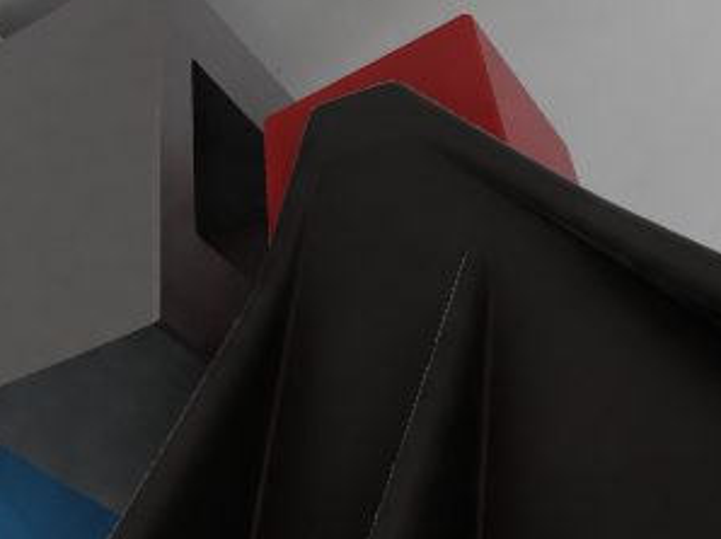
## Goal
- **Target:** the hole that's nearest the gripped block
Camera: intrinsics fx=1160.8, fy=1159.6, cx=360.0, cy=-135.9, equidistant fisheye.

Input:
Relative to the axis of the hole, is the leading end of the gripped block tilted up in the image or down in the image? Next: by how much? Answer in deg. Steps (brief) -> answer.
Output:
Leading end at (330, 262)
20 mm back along its center line: (473, 194)
If it were straight, that would be at (474, 195)
The difference has a component of 0.9 px up in the image
At about 8.31 px/mm, that's 0.9 / 8.31 = 0.1 mm
Its back end leans asin(0.1 / 20) = 0° that way
Answer: 0 deg
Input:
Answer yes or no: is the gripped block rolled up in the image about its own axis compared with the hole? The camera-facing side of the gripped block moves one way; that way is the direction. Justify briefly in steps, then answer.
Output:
Across its leading end, its midline runs from (322, 181) to (340, 355)
Matched to the hole, that would run from (320, 179) to (342, 357)
So it's rolled about 2° up in the image
Answer: Yes
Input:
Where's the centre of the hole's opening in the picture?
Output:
(262, 206)
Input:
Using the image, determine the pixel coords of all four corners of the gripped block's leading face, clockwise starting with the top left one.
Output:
(260, 117), (377, 237), (402, 407), (269, 295)
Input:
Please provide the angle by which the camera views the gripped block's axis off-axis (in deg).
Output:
68
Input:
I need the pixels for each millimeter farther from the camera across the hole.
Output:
3.0
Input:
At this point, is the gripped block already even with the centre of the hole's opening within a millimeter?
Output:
No
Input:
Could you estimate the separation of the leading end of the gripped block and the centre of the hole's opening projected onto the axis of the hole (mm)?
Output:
4.4
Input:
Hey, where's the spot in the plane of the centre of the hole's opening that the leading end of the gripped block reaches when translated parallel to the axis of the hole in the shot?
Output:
(300, 276)
